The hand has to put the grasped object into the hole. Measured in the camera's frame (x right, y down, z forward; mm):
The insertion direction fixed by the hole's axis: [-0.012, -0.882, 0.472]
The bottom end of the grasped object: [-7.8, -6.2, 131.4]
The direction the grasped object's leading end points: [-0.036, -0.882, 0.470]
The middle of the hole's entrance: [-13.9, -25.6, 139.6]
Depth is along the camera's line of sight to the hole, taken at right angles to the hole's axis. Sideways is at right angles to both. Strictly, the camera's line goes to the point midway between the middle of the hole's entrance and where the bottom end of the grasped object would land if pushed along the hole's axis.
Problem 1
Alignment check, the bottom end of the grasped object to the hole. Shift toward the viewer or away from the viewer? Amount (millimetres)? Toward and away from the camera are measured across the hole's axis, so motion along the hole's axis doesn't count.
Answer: 1 mm toward

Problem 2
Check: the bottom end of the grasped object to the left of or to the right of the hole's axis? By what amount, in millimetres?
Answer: 6 mm right

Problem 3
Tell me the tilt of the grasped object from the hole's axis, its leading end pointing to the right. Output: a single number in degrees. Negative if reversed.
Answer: -1.4

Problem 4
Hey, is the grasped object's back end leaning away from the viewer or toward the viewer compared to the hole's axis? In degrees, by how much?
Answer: 0.0 degrees
